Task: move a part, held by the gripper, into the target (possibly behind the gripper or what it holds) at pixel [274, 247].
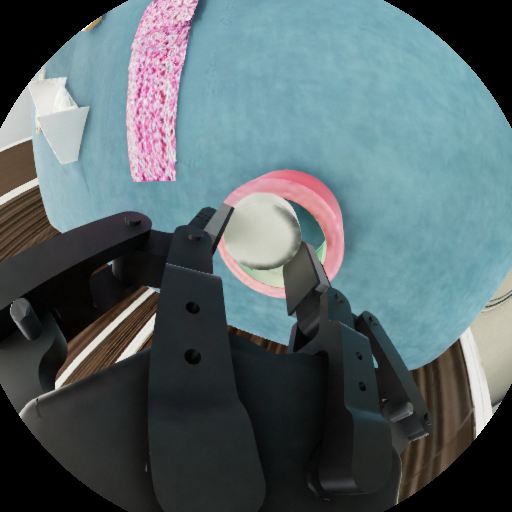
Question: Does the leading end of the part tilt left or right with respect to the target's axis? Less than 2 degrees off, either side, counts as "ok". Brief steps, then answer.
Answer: Leading end at [263, 225]
10 mm back along its center line: [262, 232]
If it were straight, that would be at [257, 231]
The difference has a component of 5.2 px right
At about 1.74 px/mm, that's 5.2 / 1.74 = 3.0 mm
Its back end leans asin(3.0 / 10) = 17° that way, so its leading end points left
Answer: left

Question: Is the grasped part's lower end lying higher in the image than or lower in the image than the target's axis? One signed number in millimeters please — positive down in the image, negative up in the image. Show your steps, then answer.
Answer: Leading end at [263, 225], target at [274, 247]
Gap along the axis ≈ 17.8 mm
Pushed straight in, it lands at [271, 215]
Its miss has a component of 32.0 px up in the image
Scale that way ≈ 1.29 px/mm
Offset = 32.0 / 1.29 = 24.8 mm
Answer: -24.8
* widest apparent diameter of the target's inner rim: 103 px
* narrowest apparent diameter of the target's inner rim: 86 px
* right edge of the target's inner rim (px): [326, 257]
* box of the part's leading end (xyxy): [229, 192, 297, 253]
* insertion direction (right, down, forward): [0.35, -0.51, 0.78]
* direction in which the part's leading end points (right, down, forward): [0.06, -0.56, 0.83]
